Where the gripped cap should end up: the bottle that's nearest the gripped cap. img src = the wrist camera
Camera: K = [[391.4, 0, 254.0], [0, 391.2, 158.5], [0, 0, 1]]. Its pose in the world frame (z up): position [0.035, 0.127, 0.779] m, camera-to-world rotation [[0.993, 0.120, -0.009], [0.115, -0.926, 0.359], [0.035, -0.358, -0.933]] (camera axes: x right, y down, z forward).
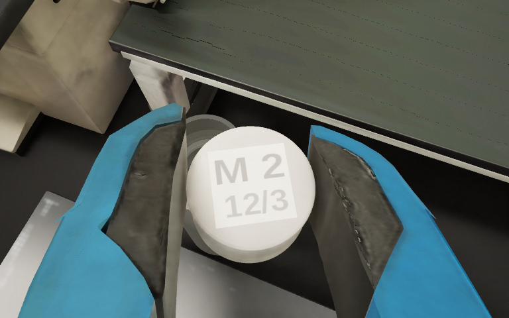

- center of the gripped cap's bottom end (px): (249, 205)
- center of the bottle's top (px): (204, 149)
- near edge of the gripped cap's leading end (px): (256, 262)
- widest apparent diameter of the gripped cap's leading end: 113 px
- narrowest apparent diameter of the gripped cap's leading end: 110 px
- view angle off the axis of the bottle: 23 degrees
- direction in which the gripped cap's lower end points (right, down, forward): [-0.04, 0.35, 0.94]
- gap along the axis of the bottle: 19.4 mm
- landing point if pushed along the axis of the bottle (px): (248, 216)
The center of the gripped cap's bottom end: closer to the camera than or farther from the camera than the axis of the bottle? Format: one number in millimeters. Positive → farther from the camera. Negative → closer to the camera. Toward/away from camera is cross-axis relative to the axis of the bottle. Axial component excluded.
-31.9
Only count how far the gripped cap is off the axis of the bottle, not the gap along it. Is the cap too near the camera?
Yes
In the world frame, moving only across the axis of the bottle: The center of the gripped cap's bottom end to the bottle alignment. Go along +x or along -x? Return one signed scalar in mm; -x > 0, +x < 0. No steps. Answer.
22.6
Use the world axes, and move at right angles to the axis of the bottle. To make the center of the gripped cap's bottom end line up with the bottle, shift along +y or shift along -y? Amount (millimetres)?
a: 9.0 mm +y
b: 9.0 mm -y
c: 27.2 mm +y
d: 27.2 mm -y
c
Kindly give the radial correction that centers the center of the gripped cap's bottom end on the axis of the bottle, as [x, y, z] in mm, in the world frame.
[-22.6, 27.2, 0.0]
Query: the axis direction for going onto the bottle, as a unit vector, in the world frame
[0.00, 0.00, -1.00]
